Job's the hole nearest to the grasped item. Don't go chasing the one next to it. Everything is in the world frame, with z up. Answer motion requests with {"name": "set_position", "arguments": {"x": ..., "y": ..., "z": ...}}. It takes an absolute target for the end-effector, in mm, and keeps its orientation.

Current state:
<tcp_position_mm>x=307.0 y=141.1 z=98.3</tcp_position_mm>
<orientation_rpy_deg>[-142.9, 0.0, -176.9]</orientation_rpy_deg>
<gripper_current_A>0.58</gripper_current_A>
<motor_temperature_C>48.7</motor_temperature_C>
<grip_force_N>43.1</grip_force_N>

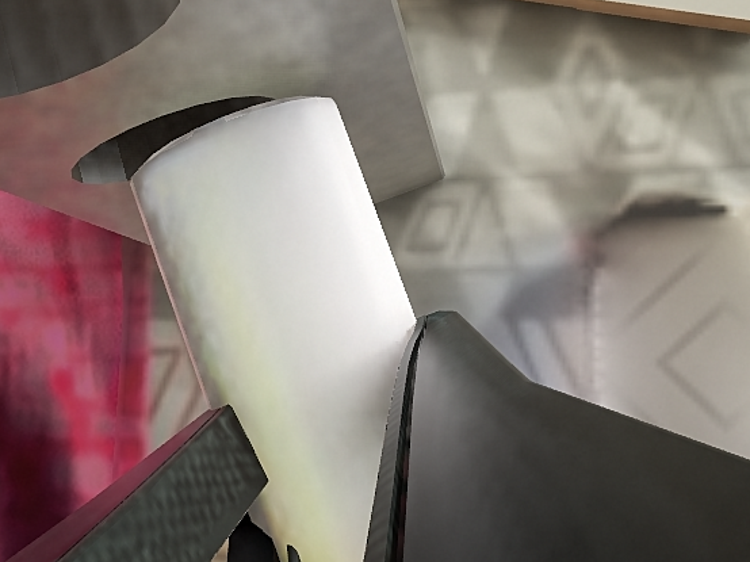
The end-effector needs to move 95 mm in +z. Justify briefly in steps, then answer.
Now at x=307.0 y=141.1 z=98.3
Move by x=0.0 y=0.0 z=95.0
x: 307.0 + 0.0 = 307.0
y: 141.1 + 0.0 = 141.1
z: 98.3 + 95.0 = 193.3
Final answer: {"name": "set_position", "arguments": {"x": 307.0, "y": 141.1, "z": 193.3}}
